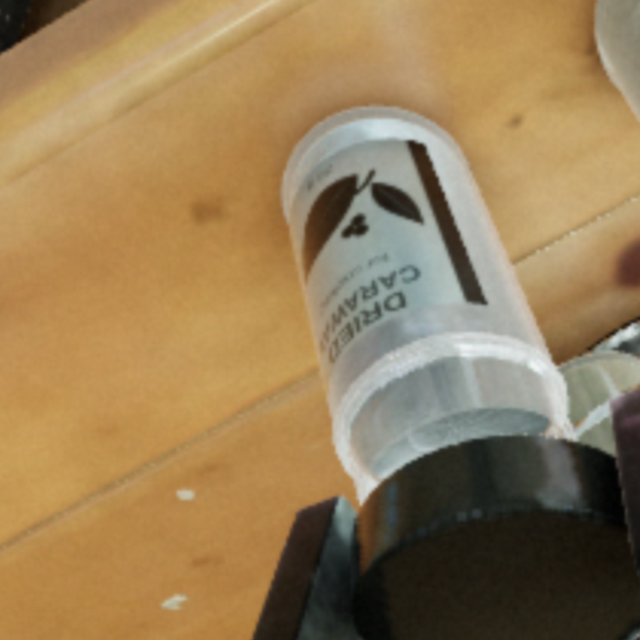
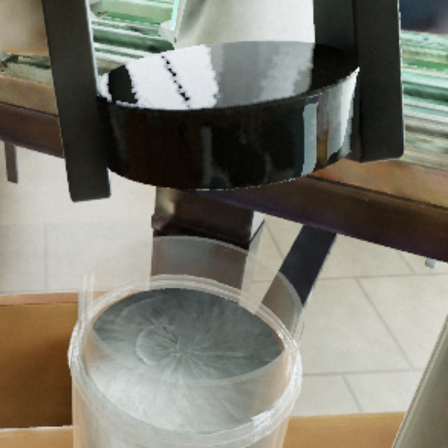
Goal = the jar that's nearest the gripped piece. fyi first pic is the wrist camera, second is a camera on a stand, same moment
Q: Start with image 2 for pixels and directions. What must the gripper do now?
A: Tilt the gripped piece's rear end 9° right and 6° closer to the camera, pivoting on its leading end. Shift the gripped piece 2.6 mm left and 16.5 mm closer to the camera. Then slide it straight on.
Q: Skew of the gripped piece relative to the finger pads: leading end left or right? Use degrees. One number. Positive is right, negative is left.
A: 0
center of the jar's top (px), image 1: (473, 480)
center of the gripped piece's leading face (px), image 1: (508, 538)
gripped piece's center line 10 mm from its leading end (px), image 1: (514, 595)
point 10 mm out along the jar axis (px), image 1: (487, 525)
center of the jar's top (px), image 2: (188, 300)
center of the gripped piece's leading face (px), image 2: (223, 139)
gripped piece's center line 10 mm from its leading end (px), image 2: (220, 84)
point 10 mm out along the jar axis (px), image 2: (193, 255)
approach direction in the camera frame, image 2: [0.01, 0.82, 0.57]
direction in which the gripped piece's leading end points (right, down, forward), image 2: [0.15, 0.89, 0.44]
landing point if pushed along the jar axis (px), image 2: (209, 248)
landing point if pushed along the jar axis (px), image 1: (467, 419)
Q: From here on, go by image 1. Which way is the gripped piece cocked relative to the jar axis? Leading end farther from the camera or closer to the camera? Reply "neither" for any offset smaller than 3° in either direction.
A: farther
